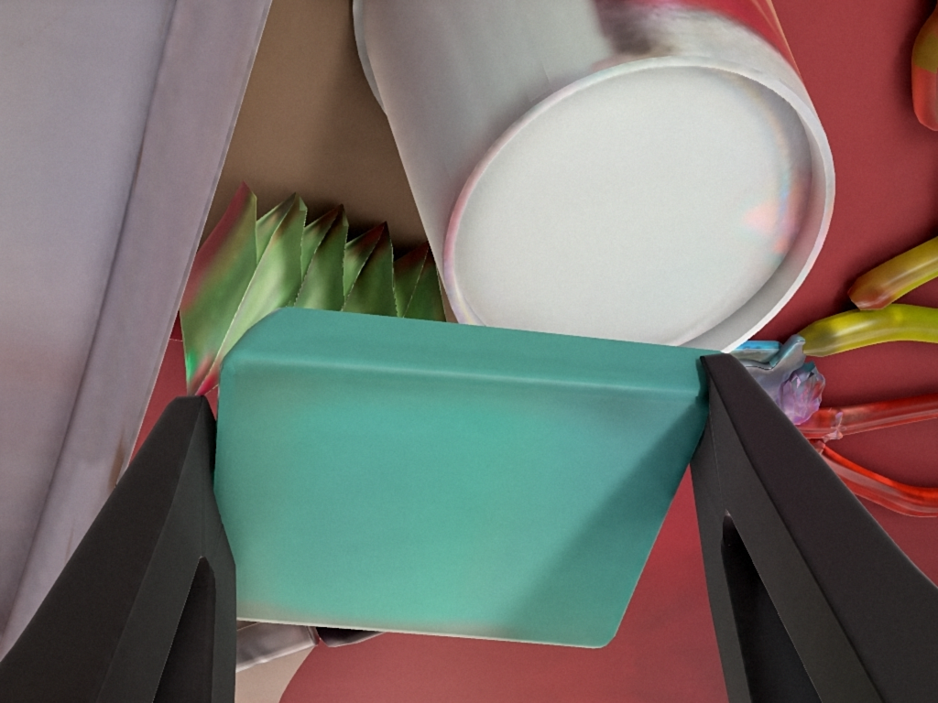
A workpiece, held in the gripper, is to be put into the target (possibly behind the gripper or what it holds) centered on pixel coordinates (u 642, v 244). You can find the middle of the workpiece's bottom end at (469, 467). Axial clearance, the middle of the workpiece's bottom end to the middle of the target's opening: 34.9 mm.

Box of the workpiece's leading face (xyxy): [239, 297, 737, 595]
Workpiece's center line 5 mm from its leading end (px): (471, 503)
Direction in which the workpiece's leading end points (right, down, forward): [-0.05, -0.66, 0.75]
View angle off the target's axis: 40°
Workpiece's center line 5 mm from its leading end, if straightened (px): (476, 503)
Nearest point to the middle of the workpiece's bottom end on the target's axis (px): (729, 431)
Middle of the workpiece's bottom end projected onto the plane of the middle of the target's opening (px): (426, 271)
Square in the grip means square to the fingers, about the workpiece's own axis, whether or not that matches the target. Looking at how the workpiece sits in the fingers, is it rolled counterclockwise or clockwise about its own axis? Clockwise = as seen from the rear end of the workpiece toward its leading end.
Clockwise
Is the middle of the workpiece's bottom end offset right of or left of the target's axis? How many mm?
27.8 mm left
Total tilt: 6°
